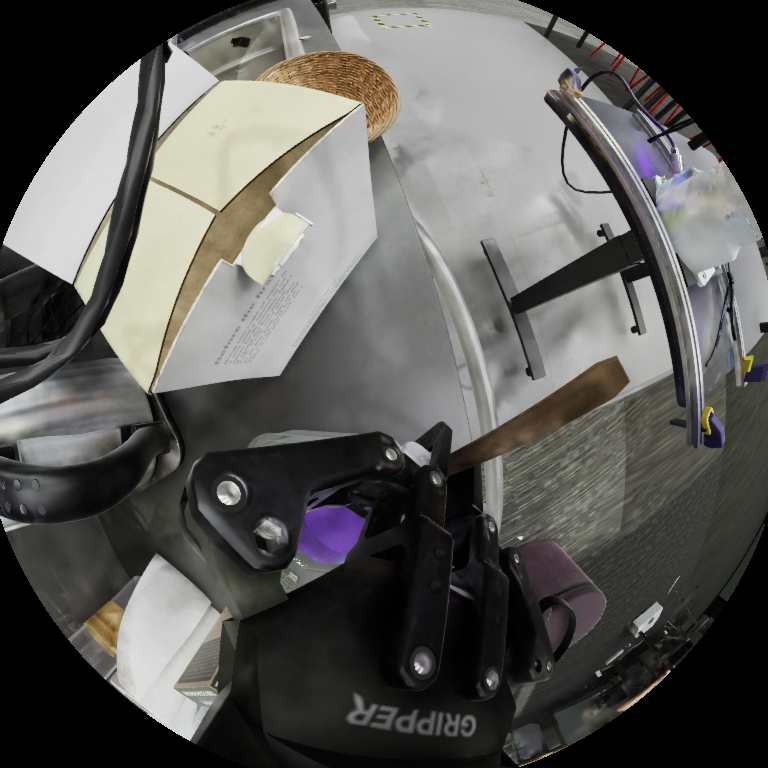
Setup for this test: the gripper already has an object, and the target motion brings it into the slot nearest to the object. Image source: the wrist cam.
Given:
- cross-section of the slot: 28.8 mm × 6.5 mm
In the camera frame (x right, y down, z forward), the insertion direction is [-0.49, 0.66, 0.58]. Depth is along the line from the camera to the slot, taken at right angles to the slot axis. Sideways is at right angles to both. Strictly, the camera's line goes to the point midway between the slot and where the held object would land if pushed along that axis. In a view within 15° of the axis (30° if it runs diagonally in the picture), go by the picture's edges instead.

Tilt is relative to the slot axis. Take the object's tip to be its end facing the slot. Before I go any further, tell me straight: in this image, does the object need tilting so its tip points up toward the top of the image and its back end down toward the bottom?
No
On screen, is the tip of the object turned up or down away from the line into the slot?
up
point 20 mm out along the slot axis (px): [363, 494]
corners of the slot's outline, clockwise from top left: [334, 489], [370, 512], [366, 519], [330, 496]
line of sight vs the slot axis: 31.7°
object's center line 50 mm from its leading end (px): [405, 483]
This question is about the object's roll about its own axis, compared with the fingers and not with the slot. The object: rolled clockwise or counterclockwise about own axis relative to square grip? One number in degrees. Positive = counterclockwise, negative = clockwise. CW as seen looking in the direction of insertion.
-7.6
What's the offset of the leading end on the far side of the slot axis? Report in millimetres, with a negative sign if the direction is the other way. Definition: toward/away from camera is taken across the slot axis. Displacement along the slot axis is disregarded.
+4.1
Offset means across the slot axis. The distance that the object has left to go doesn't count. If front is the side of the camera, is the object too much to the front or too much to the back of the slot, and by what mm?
Too much to the back, 4.1 mm.
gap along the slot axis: 2.7 mm
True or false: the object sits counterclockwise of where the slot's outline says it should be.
False.
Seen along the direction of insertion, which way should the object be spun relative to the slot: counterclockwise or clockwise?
It should be spun counterclockwise.
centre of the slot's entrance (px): [350, 505]
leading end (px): [357, 501]
